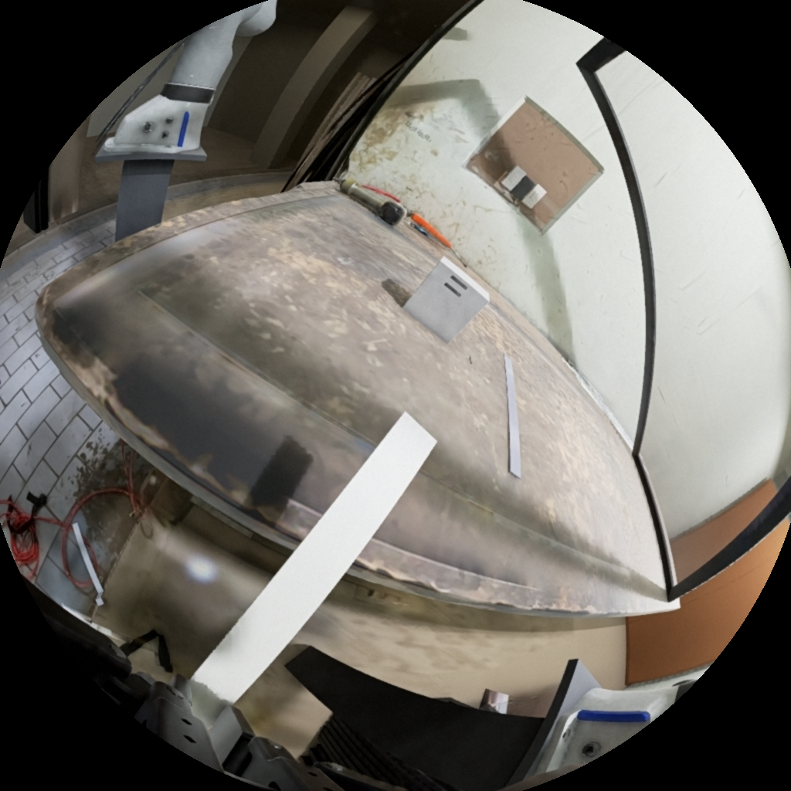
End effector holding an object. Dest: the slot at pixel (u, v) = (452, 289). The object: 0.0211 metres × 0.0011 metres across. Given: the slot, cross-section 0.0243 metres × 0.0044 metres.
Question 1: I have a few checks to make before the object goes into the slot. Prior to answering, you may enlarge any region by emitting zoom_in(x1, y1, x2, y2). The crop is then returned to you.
zoom_in(190, 240, 570, 620)
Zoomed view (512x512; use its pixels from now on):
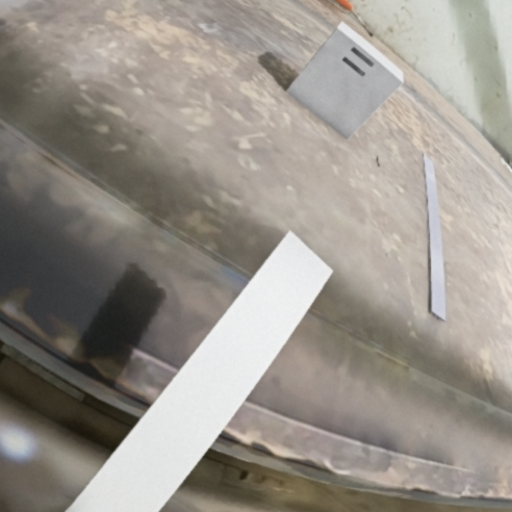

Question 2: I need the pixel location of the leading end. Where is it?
[311, 251]

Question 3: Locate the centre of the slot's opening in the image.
[353, 66]

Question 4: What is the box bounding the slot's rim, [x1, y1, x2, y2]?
[342, 56, 365, 76]

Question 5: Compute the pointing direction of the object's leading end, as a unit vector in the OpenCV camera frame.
[0.54, -0.66, 0.53]

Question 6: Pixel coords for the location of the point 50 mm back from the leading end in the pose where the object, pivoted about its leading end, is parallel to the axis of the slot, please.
[269, 380]

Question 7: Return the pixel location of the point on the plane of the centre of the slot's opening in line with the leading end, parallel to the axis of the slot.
[366, 58]

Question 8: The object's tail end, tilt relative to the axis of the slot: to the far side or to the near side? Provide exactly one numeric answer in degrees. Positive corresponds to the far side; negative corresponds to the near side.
14.6

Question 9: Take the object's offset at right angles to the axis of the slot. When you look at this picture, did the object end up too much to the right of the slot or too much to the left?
right

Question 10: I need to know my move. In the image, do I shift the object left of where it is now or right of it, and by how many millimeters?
Left of it, 9 mm

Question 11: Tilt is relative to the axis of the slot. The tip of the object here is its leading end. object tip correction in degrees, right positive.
-14.6

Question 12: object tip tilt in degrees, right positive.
14.6

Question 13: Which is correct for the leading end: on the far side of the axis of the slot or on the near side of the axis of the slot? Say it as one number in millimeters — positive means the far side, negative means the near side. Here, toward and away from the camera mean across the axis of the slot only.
-11

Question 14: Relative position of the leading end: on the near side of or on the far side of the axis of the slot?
Near side

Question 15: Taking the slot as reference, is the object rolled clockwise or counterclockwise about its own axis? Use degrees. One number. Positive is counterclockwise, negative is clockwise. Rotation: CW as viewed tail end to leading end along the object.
-1.2
